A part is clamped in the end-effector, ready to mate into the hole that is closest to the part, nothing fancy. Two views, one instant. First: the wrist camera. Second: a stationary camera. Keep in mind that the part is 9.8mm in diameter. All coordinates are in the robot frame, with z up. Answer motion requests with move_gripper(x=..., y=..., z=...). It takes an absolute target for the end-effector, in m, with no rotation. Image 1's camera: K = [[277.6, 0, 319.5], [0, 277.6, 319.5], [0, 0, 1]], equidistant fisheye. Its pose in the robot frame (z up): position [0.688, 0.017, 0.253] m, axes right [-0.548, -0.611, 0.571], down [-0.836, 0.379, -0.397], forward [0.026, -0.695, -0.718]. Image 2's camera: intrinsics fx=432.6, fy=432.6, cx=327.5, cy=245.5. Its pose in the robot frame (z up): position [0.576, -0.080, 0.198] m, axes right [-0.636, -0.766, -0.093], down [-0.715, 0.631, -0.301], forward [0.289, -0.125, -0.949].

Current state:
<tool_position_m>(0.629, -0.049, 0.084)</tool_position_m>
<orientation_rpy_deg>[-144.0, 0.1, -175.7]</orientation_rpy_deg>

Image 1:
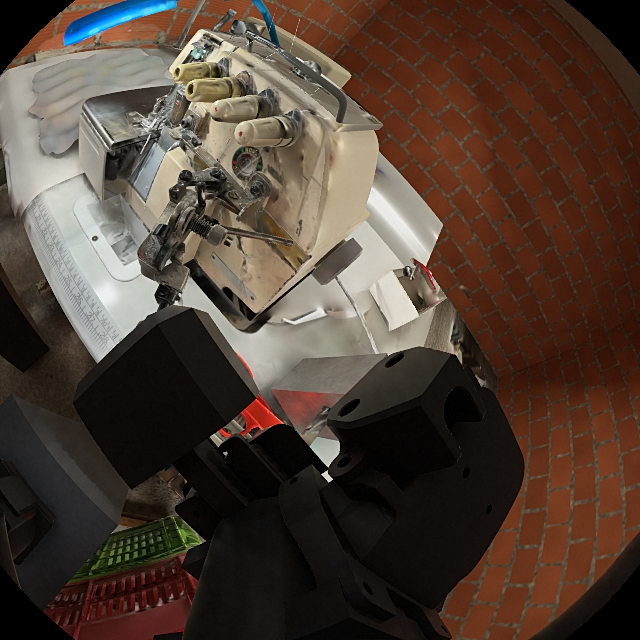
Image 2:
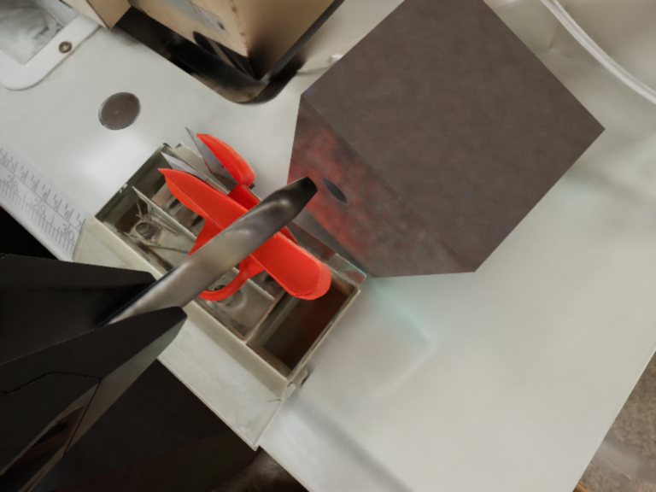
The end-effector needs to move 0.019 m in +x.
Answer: move_gripper(x=0.648, y=-0.049, z=0.084)

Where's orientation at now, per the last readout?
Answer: [-144.0, 0.1, -175.7]
